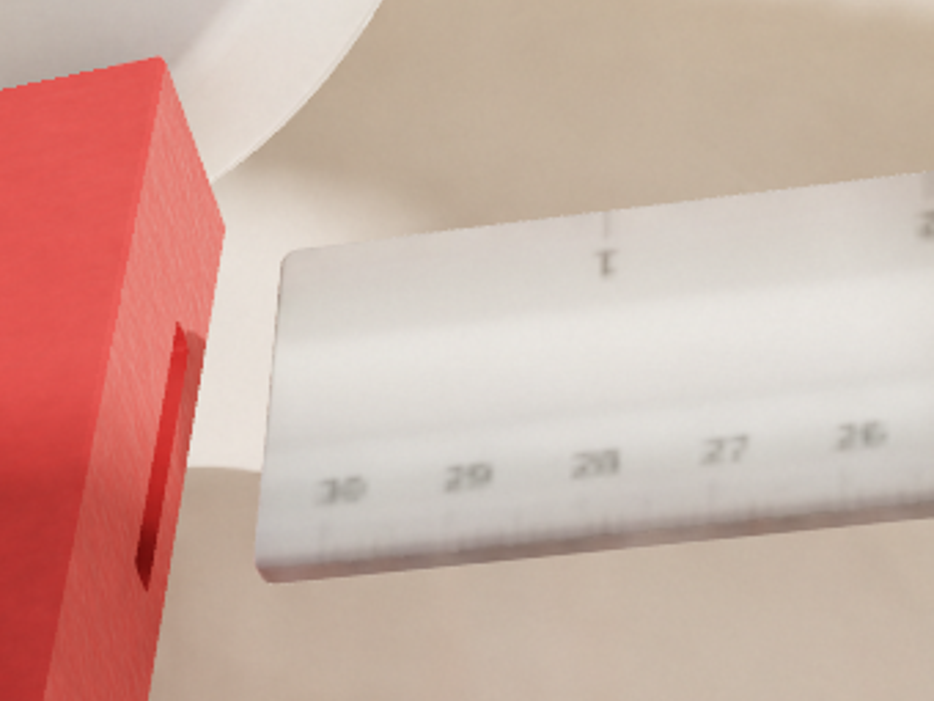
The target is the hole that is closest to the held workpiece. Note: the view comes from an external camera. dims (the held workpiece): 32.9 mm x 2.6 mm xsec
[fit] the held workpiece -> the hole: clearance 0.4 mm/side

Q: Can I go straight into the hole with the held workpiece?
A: No. Tilt the held workpiece's back end 4.1 deg toward the top of the picture, pivoting on its leading end. Roll it 13.7 deg clockwise, as seen from its back end. Move the held workpiece 1 mm toward the bottom of the picture and 12 mm further from the camera. Then slide it straight in.
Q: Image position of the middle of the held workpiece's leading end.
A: x=268, y=414
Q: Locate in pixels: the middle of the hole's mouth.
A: x=162, y=452
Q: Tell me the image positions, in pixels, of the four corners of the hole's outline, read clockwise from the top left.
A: x=177, y=317, x=189, y=348, x=147, y=596, x=134, y=564
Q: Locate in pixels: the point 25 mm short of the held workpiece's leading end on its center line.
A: x=578, y=380
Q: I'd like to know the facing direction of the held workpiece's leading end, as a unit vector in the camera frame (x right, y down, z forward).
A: [-0.95, 0.10, 0.29]
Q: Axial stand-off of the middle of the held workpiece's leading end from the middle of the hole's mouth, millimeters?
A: 12 mm
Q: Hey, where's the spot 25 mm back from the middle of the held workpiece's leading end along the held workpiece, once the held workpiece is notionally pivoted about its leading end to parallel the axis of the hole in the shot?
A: x=575, y=357
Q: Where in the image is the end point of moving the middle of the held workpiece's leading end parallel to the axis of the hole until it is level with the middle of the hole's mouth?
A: x=120, y=442
